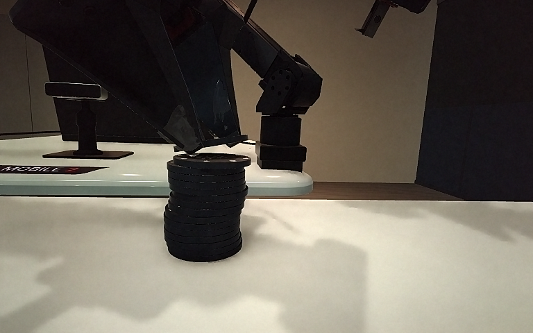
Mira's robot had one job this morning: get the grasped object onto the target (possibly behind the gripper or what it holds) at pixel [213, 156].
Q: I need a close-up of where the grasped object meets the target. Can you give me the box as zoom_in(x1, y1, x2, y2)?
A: zoom_in(140, 60, 290, 210)
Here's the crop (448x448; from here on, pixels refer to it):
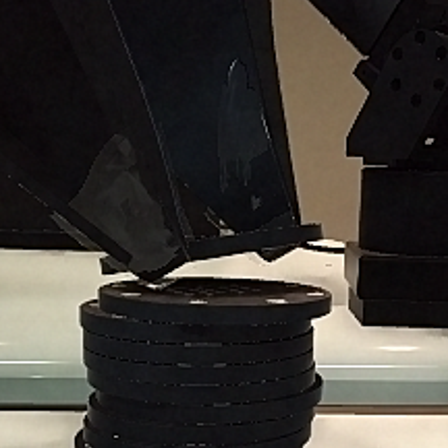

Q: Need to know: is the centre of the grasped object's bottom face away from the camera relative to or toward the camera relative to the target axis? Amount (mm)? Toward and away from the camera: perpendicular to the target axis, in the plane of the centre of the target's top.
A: Hard to tell from this view: probably between 1 mm away and 13 mm away. A closer look or another angle would help.

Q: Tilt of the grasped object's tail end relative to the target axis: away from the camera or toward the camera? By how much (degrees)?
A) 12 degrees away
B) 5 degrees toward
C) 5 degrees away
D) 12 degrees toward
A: C
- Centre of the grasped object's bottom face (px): [215, 257]
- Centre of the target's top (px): [218, 289]
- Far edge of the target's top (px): [218, 277]
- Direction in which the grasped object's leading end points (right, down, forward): [0.16, 0.98, 0.10]
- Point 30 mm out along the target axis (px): [221, 108]
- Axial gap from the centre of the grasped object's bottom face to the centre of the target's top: 5 mm
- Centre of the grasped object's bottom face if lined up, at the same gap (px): [218, 260]
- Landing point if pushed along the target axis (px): [215, 285]
